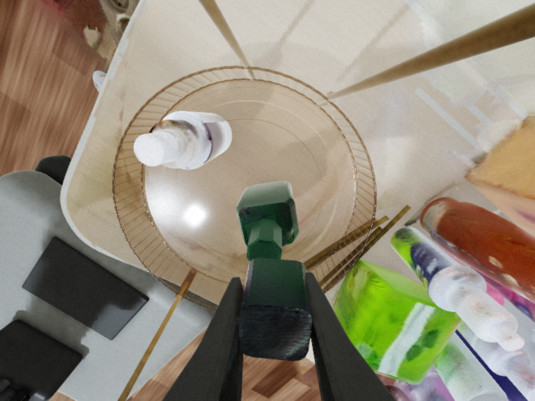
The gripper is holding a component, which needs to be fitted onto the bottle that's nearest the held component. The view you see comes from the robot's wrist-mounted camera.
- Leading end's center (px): [275, 283]
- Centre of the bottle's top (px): [264, 253]
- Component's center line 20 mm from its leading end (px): [275, 311]
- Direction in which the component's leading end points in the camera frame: [0.05, -0.27, 0.96]
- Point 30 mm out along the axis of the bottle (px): [260, 285]
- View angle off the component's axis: 36°
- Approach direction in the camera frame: [0.05, -0.34, 0.94]
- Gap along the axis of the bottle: 28.2 mm
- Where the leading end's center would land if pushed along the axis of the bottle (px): [276, 253]
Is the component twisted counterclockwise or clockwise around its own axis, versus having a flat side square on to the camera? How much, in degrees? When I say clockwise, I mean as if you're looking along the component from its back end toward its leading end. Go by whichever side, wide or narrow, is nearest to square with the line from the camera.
3° clockwise
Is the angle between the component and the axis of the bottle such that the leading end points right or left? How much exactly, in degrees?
1° right
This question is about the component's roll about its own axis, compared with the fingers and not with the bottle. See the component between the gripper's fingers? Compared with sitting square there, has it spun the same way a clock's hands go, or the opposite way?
It has spun the same way as a clock's hands, by 9°.
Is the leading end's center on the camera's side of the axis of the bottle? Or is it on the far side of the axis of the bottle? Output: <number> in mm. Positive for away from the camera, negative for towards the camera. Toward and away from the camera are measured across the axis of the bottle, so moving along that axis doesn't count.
-0.8
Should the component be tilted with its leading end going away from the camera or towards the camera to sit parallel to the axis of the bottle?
Towards
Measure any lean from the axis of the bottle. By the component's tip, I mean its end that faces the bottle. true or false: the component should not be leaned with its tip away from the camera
true
